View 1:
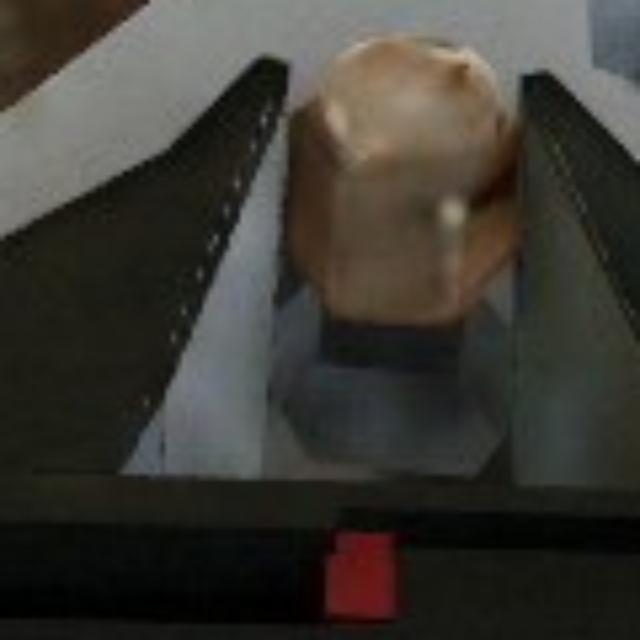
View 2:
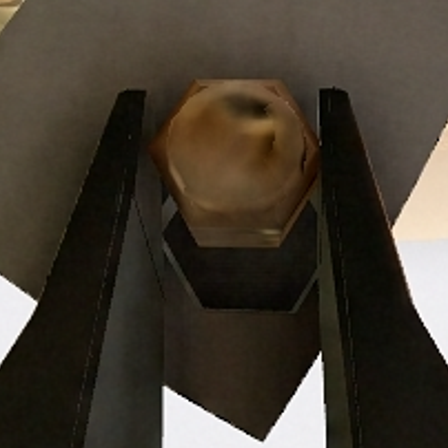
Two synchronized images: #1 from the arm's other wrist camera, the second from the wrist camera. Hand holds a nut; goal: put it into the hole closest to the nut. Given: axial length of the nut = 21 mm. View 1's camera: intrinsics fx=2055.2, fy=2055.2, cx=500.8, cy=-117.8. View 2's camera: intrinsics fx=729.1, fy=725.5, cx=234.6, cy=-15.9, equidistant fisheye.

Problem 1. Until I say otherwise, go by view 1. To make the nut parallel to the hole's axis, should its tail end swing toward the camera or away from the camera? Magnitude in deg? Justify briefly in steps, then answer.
If it were straight, the nut would be seen about 46° from end-on
It's seen about 50° from end-on
Its tail end leans 50 - 46 = 4° away from the camera, so its leading end points toward the camera
Answer: toward, 4°

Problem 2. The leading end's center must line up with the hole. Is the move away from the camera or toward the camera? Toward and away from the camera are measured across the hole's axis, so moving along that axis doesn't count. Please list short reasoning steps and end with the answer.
Leading end at (395, 263), hole at (396, 364)
Gap along the axis ≈ 6.5 mm
Pushed straight in, it lands at (388, 317)
Its miss has a component of 45.5 px away from the camera
Scale that way ≈ 8.83 px/mm
Offset = 45.5 / 8.83 = 5.2 mm
Answer: toward

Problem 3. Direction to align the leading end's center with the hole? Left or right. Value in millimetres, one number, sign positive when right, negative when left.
1.1
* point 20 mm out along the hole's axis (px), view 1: (420, 185)
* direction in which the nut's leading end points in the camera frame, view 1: [-0.10, 0.86, 0.49]
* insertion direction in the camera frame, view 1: [-0.12, 0.82, 0.55]
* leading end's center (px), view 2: (240, 183)
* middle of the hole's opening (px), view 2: (246, 229)
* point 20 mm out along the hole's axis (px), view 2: (245, 210)
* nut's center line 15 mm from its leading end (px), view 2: (235, 150)
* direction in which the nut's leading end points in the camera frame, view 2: [0.04, 0.49, 0.87]
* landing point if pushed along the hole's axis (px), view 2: (241, 191)
